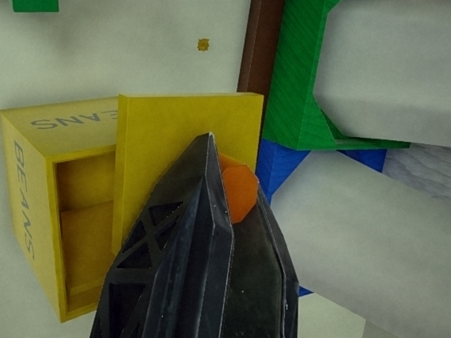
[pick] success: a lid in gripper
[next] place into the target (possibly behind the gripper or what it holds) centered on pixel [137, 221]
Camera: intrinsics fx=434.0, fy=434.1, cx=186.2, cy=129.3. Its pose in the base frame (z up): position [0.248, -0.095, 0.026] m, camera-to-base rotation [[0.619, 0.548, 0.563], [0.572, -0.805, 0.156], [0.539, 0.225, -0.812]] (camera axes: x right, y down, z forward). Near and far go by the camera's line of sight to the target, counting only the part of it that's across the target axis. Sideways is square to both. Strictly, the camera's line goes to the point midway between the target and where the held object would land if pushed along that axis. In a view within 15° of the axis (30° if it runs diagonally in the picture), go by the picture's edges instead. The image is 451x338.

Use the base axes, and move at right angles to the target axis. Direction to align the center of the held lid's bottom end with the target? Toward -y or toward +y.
-y
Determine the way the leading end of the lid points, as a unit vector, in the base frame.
[0.01, 0.01, -1.00]
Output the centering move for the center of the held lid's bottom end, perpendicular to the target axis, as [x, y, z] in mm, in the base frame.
[1.8, -21.5, 0.0]
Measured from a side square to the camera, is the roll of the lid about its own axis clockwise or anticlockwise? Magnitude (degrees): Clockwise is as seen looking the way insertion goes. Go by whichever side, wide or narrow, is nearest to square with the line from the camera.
anticlockwise, 30°
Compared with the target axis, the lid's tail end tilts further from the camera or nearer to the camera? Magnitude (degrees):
0°
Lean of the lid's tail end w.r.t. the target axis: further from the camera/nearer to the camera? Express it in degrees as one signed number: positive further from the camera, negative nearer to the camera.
0
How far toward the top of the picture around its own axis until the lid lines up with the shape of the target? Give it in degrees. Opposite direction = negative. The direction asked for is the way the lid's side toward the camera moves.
-5
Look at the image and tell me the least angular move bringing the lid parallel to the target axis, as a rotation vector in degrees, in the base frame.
[0, 0, 0]
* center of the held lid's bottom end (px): [182, 166]
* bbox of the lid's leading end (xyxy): [109, 92, 247, 248]
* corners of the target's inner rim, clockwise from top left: [53, 163], [202, 135], [201, 265], [67, 315]
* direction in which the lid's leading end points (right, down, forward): [-0.53, -0.23, 0.82]
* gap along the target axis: 4.7 mm
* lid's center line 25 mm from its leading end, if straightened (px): [233, 194]
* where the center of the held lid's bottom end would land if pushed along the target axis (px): [174, 161]
